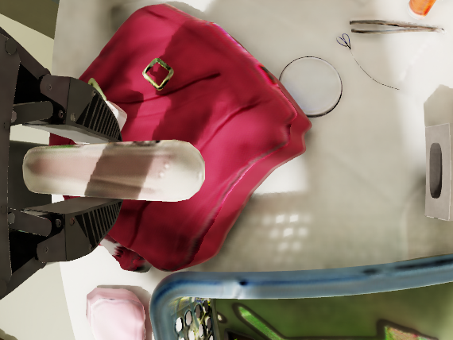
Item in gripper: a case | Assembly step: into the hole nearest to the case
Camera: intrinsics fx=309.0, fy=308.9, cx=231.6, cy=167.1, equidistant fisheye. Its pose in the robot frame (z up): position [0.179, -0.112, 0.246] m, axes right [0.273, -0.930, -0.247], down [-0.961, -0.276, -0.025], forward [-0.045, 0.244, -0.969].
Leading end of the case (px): [203, 170]
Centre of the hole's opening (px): [435, 170]
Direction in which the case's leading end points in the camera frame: [0.97, 0.00, -0.25]
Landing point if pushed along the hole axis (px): [433, 169]
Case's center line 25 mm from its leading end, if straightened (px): [156, 170]
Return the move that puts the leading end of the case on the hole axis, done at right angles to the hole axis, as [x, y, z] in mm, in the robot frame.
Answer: [-0.3, -0.9, 2.1]
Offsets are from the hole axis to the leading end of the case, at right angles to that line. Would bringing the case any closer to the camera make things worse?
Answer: No
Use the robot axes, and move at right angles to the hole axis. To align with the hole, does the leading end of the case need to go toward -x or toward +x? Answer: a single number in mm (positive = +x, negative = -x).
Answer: -0.3
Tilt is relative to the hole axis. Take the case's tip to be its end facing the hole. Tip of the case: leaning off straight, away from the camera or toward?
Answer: Toward
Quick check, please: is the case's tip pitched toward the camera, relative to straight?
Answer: Yes
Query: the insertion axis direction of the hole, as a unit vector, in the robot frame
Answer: [0.27, -0.90, -0.34]
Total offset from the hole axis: 2.3 mm
